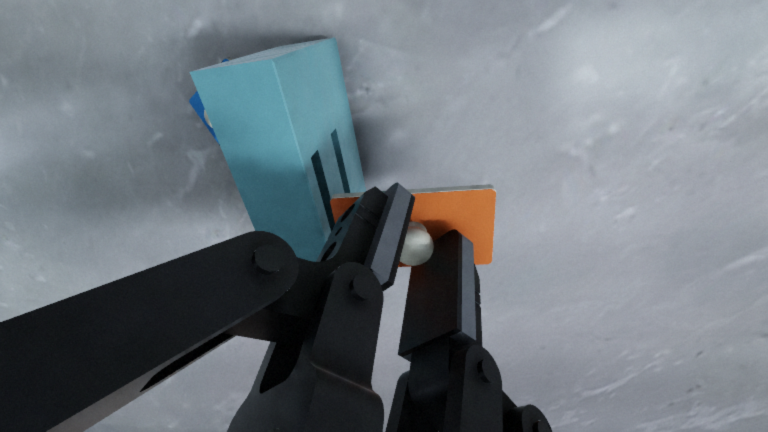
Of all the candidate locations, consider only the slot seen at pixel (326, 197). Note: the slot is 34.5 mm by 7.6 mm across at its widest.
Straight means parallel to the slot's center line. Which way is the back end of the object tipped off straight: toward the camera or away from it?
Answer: The back end is tipped away from the camera.

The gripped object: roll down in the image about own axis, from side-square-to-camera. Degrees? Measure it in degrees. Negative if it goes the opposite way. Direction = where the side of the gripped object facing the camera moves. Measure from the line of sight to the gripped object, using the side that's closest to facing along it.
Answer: 34.5

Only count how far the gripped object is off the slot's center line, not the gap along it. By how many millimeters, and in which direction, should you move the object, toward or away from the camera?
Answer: 3.4 mm away from the camera

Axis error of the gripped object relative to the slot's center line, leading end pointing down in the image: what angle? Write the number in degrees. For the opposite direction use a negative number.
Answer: 0.1
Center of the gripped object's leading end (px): (338,233)
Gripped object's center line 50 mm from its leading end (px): (483,226)
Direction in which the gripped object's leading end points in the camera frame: [-0.99, 0.05, 0.14]
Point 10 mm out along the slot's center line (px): (352,195)
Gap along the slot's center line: 5.2 mm
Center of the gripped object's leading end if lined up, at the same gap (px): (339,196)
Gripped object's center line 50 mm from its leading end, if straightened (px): (484,227)
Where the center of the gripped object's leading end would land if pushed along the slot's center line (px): (324,233)
